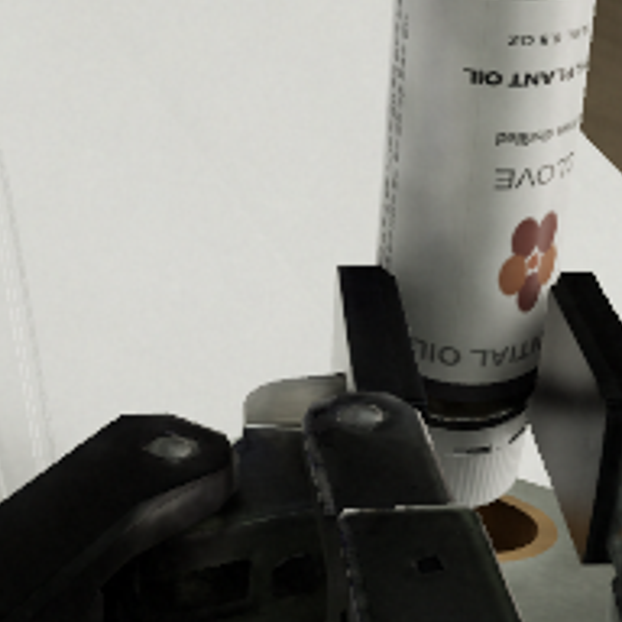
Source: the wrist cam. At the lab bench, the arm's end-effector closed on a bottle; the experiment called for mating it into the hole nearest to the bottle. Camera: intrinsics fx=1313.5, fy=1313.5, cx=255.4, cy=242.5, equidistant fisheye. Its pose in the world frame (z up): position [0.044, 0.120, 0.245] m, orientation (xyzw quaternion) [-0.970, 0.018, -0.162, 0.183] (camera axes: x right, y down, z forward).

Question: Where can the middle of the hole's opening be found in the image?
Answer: (457,519)
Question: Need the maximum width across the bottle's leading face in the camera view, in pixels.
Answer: 149 px
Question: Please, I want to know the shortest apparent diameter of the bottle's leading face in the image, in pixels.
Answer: 90 px
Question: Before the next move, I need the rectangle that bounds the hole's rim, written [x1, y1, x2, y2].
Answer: [374, 488, 538, 554]
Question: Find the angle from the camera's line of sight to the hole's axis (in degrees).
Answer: 68°
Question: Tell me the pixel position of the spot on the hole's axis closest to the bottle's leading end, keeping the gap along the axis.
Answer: (466,456)
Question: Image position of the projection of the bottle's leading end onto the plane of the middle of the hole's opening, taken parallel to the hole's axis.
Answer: (434,529)
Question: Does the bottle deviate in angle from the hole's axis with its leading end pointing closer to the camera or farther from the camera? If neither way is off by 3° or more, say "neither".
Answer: farther
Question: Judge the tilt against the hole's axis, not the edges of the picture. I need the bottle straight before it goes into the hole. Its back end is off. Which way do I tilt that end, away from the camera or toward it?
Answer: Away from the camera.
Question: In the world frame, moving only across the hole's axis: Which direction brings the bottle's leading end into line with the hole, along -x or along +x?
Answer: +x
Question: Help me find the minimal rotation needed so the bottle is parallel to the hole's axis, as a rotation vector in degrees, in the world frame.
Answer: [-15, 5, -8]
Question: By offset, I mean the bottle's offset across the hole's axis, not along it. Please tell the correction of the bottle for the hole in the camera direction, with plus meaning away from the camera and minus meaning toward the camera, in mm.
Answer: +4.8 mm
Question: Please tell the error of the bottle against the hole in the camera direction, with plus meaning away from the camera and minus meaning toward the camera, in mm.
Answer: -4.8 mm
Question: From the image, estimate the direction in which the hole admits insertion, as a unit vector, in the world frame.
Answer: [0.00, -0.84, -0.55]
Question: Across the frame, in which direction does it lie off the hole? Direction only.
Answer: left
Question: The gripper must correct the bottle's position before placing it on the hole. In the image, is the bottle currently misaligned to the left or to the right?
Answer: To the left
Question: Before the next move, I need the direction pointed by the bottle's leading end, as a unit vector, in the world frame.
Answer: [0.16, -0.66, -0.74]
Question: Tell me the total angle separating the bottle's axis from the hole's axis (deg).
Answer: 17°
